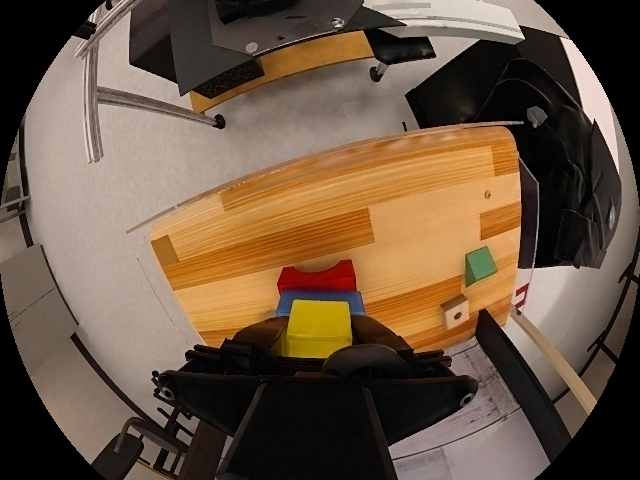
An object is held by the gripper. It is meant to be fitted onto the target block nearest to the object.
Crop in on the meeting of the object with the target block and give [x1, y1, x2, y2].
[210, 200, 390, 380]
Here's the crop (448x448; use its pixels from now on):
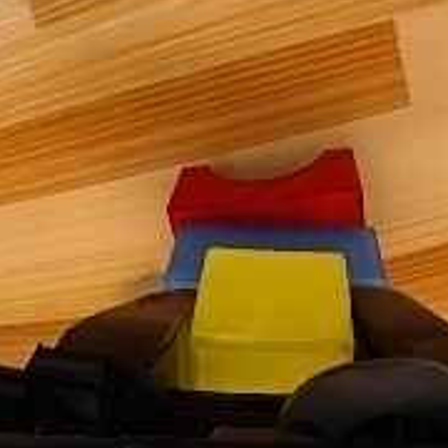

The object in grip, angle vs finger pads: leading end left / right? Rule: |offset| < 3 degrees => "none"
none

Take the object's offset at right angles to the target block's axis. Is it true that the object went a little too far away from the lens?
No

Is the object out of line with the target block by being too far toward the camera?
Yes

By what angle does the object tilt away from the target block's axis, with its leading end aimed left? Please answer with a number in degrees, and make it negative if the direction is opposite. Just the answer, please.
0.3

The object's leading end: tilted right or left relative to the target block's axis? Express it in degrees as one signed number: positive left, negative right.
0.3

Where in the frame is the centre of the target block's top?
(275, 320)

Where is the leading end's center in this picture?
(273, 297)

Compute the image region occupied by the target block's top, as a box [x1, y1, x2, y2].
[162, 276, 389, 354]

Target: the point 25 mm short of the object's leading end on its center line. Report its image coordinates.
(270, 375)

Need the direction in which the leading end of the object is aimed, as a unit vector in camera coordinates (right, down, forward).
[0.02, -0.33, 0.94]

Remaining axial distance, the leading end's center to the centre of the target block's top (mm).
15 mm

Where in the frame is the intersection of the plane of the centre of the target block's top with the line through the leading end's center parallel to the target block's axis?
(275, 260)

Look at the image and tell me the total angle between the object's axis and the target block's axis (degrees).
0.4 degrees
